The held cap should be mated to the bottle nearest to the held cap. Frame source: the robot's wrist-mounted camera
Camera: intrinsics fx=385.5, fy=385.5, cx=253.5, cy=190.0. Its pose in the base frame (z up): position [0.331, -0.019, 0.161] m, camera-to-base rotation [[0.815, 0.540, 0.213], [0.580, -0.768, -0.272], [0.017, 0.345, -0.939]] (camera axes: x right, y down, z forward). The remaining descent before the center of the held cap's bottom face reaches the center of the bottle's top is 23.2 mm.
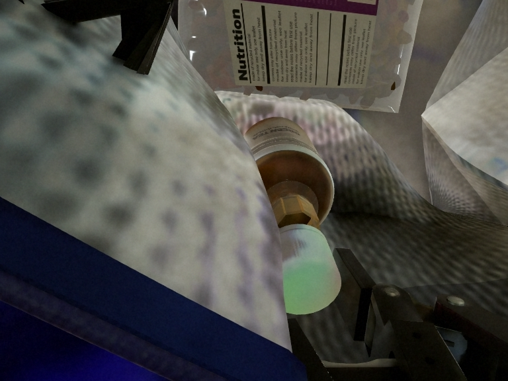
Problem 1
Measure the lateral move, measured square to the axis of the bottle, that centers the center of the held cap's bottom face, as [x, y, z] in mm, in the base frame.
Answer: [4.6, 0.4, 0.0]

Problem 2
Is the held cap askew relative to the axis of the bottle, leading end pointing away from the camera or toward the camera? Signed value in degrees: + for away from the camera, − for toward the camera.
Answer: -12

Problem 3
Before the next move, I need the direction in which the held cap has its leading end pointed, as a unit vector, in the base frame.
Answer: [-0.14, 0.15, -0.98]

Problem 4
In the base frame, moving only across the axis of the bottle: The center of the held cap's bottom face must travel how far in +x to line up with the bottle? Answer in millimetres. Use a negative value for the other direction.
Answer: 5

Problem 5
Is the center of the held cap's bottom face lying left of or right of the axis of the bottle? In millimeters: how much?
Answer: 3 mm left

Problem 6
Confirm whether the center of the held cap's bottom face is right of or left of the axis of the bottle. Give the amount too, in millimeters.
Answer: 3 mm left

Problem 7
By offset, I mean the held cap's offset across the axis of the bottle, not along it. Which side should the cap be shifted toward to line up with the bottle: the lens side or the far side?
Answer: the far side

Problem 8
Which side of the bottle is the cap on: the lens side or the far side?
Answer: the lens side

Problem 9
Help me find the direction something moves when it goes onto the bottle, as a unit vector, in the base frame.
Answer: [0.00, 0.00, -1.00]

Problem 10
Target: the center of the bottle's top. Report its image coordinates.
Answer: (296, 232)

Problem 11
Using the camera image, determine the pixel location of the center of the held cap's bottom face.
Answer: (294, 250)

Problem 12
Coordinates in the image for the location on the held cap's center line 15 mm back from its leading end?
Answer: (299, 274)

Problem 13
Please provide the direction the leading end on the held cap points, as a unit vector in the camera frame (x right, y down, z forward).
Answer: [-0.04, -0.53, 0.85]

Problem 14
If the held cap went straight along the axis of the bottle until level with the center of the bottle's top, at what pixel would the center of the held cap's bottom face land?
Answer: (289, 228)

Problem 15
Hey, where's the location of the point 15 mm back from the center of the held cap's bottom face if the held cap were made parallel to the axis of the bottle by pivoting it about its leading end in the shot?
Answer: (298, 268)

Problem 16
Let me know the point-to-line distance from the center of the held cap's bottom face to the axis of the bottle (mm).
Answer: 5
